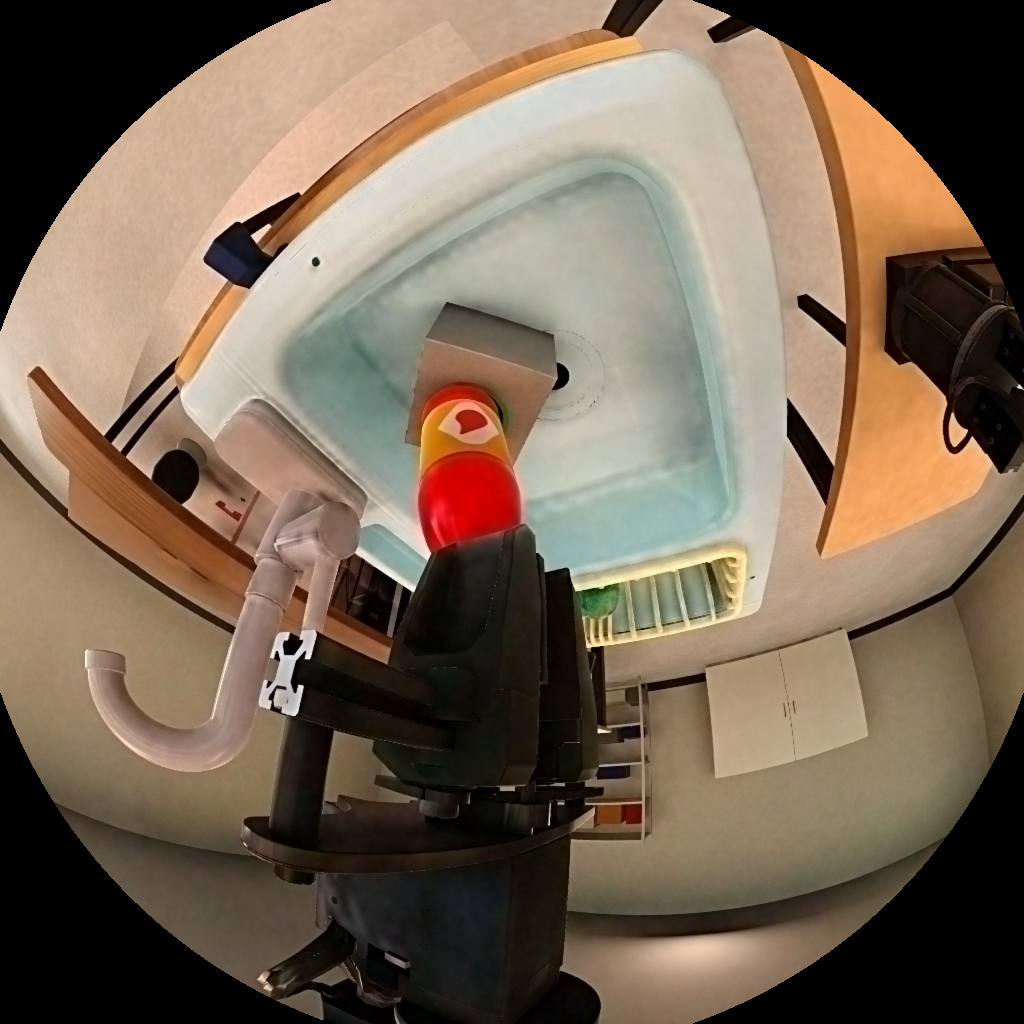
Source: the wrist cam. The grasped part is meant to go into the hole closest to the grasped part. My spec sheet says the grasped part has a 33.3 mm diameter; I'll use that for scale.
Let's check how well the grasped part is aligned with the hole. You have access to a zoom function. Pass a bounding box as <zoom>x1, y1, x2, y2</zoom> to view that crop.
<zoom>310, 290, 620, 600</zoom>
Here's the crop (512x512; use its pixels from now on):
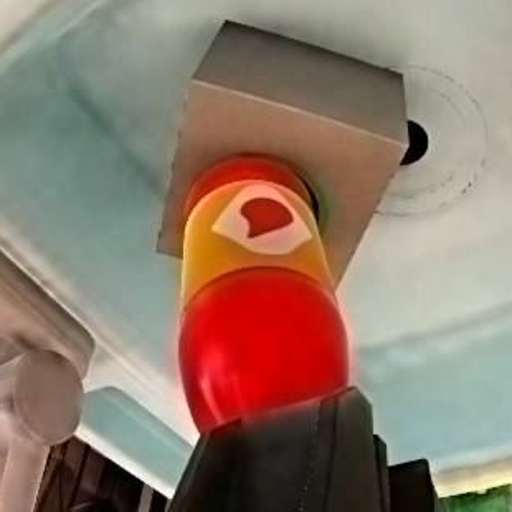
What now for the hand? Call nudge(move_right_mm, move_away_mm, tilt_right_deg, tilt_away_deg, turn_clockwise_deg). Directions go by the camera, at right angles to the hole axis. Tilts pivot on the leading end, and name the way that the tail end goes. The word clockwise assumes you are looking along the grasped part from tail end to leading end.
nudge(2.1, 2.9, -10, 10, 0)
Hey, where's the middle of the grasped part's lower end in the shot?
[248, 212]
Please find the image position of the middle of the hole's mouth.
[256, 211]
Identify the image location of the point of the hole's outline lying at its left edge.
[196, 198]
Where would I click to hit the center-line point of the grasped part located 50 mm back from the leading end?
[261, 337]
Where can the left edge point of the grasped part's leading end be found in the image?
[186, 203]
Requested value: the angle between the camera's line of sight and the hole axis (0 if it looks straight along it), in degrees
38 deg
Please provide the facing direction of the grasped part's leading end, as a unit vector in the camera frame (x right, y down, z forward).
[-0.16, -0.69, 0.70]
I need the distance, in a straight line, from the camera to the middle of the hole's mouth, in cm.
17.0 cm
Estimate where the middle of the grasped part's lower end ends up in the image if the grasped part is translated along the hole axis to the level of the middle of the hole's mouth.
[251, 201]
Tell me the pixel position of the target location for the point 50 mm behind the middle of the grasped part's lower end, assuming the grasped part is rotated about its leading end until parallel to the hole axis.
[213, 360]
